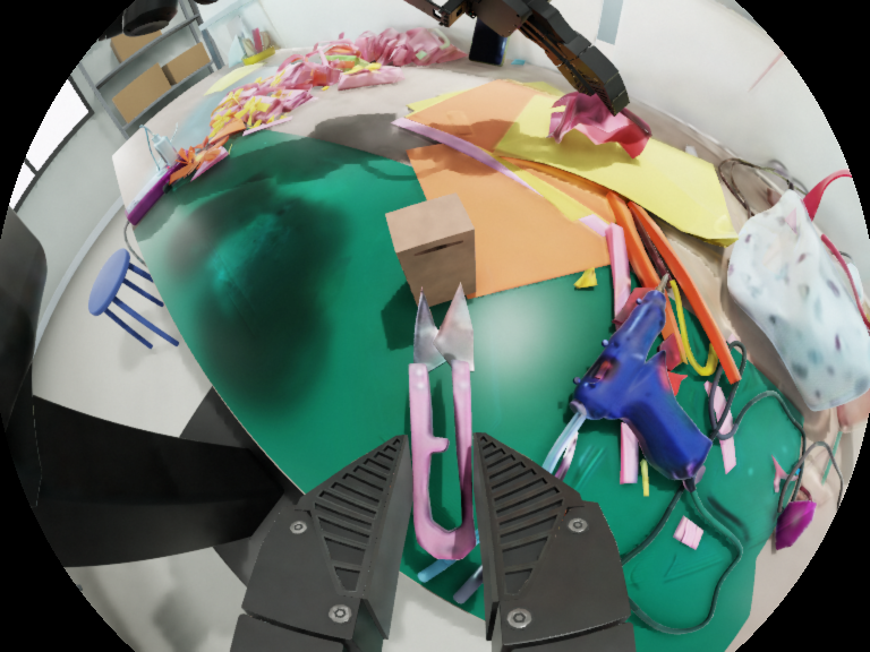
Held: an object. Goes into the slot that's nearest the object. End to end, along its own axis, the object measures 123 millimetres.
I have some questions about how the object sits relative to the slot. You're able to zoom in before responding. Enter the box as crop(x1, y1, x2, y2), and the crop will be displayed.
crop(300, 230, 610, 540)
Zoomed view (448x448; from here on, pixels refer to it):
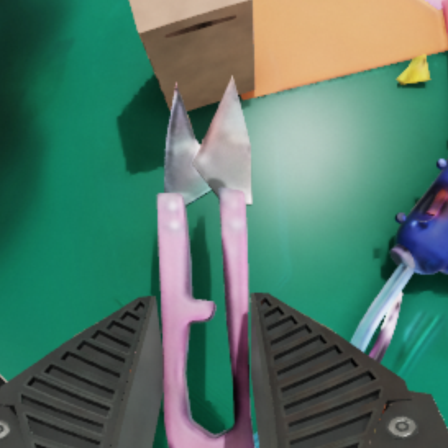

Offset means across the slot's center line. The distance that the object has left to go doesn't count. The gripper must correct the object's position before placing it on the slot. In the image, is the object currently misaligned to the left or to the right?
To the left

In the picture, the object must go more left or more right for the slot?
More right

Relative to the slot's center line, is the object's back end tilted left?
Yes

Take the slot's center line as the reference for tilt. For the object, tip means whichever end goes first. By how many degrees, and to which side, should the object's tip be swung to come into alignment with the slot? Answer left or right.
13 degrees, left

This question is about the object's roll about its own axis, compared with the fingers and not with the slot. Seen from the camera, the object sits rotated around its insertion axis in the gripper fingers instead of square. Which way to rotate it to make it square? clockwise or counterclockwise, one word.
clockwise

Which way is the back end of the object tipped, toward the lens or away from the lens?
Toward the lens
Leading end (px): (204, 79)
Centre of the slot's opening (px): (200, 25)
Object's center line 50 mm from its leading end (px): (210, 218)
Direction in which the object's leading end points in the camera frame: [-0.02, -0.87, 0.50]
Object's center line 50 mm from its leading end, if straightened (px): (251, 215)
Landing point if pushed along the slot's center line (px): (185, 27)
